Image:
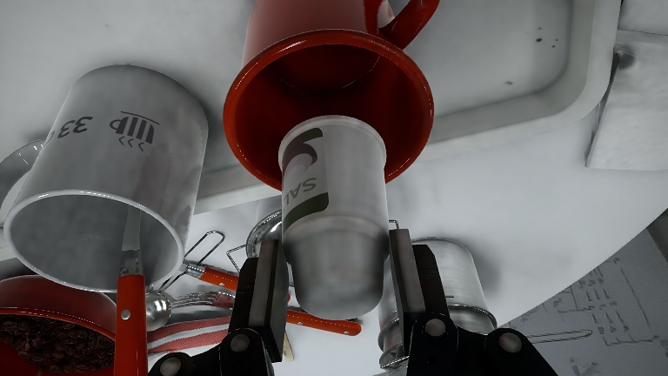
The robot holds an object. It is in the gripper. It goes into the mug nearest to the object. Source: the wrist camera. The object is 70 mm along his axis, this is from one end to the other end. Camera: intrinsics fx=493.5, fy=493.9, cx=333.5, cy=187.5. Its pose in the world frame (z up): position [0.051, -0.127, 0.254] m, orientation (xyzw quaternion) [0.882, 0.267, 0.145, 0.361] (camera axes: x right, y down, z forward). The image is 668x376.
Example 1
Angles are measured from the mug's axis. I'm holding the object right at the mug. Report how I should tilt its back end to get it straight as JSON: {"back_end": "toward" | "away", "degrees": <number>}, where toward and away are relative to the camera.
{"back_end": "toward", "degrees": 2.3}
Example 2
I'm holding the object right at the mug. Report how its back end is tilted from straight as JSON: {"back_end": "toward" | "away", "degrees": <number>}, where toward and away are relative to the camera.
{"back_end": "away", "degrees": 2.3}
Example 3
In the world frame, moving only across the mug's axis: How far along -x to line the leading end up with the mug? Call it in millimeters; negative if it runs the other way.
2
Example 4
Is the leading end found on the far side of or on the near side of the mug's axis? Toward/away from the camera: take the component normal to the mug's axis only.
Far side
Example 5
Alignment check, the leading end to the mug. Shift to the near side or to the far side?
Near side
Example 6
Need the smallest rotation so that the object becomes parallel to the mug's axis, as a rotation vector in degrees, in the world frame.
[-3, 0, 0]
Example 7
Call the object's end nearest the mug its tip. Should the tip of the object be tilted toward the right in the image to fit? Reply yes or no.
no
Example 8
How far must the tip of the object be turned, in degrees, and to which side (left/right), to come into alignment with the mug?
1.6 degrees, left
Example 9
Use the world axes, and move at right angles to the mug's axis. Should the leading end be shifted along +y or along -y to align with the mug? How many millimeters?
+y, 3 mm
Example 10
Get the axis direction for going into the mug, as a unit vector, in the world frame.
[0.00, 0.00, -1.00]
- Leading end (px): [332, 155]
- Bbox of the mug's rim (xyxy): [234, 44, 423, 195]
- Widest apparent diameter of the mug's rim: 189 px
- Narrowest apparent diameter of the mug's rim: 150 px
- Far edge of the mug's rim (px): [335, 195]
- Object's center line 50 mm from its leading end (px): [337, 254]
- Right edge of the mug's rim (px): [424, 121]
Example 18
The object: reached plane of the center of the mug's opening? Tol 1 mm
No
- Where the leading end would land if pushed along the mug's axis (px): [330, 136]
